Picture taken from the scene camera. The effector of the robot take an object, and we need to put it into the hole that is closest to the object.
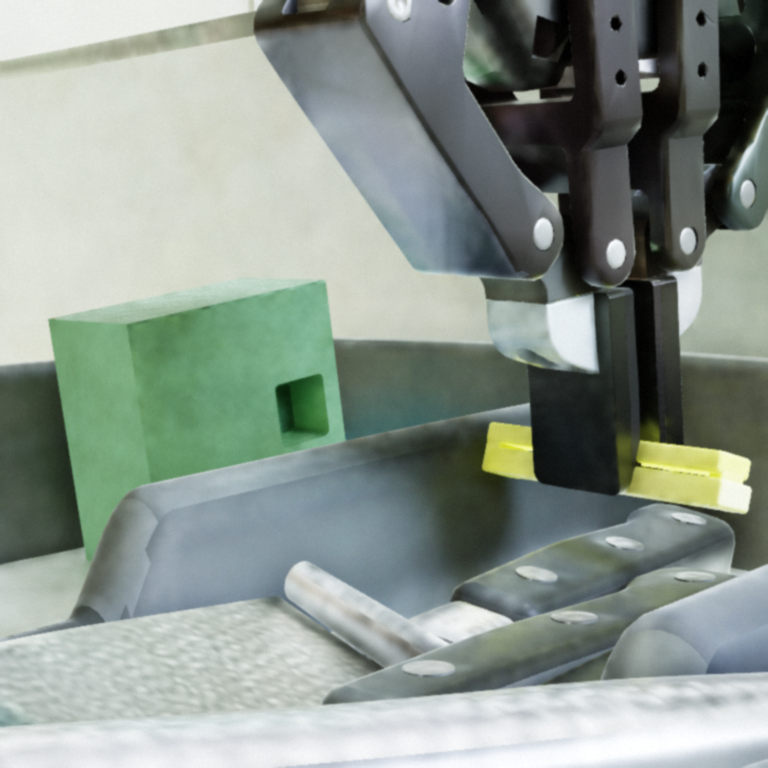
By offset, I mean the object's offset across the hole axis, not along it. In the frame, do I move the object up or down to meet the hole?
up
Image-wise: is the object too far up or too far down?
Too far down
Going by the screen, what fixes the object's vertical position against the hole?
Bring it higher
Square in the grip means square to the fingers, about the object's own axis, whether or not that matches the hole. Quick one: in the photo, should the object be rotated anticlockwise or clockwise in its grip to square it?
It should be rotated anticlockwise in its grip.
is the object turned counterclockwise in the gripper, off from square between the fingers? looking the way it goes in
no
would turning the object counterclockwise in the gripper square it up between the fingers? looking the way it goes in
yes
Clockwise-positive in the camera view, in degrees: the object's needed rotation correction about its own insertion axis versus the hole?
-24.3°
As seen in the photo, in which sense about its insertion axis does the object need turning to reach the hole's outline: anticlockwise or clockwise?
anticlockwise
